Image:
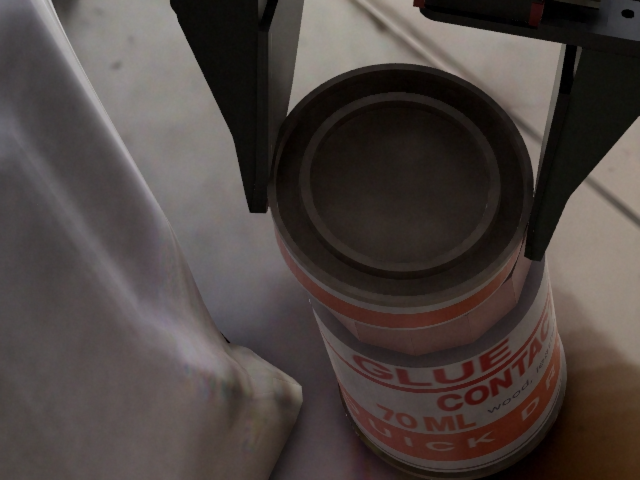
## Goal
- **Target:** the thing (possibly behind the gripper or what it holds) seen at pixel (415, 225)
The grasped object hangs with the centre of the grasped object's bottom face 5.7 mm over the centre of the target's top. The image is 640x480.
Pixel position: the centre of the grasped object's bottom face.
(398, 214)

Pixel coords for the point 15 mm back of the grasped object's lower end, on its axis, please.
(399, 188)

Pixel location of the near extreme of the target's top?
(440, 324)

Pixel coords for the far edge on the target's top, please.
(391, 130)

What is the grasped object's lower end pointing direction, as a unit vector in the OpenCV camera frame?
[0.00, 0.43, 0.90]

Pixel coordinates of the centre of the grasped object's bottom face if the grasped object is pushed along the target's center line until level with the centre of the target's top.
(400, 223)

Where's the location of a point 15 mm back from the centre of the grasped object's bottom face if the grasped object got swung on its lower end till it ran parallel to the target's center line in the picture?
(391, 187)

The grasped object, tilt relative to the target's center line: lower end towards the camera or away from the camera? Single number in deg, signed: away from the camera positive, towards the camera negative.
3

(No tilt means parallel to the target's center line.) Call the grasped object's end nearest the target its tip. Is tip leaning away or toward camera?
away

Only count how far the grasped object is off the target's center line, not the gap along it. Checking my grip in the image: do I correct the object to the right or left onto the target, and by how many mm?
Right, 3.7 mm

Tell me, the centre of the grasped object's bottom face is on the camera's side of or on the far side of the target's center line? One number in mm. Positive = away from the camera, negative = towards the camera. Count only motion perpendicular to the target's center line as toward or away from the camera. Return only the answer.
1.6
